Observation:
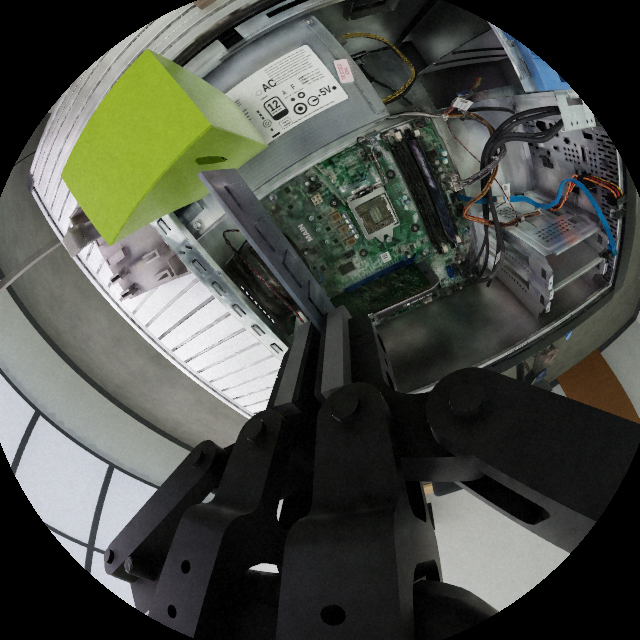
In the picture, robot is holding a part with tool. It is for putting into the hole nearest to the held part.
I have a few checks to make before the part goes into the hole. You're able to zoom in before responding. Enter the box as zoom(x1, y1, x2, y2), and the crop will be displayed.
zoom(100, 50, 410, 360)
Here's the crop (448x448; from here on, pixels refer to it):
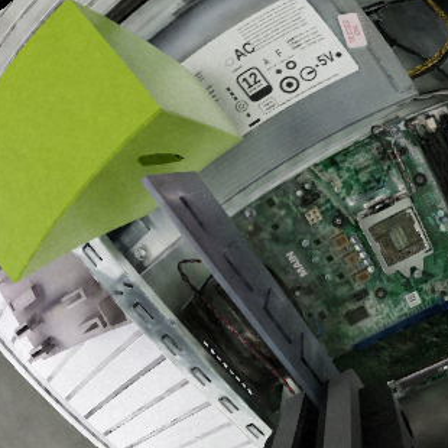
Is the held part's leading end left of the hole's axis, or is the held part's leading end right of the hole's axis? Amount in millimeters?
left, 0.4 mm
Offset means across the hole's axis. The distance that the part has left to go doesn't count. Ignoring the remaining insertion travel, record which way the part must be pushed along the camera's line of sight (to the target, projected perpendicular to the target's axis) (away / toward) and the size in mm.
Away, 17.3 mm
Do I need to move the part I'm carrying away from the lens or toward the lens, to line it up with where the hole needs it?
I need to move it away from the lens.
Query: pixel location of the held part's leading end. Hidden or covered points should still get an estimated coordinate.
(172, 174)
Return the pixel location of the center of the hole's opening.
(163, 159)
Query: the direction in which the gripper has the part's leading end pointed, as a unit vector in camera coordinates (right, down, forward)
[-0.51, -0.67, -0.54]
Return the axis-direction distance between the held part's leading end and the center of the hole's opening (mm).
8.4 mm
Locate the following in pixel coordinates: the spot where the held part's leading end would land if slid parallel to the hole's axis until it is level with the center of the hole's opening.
(149, 145)
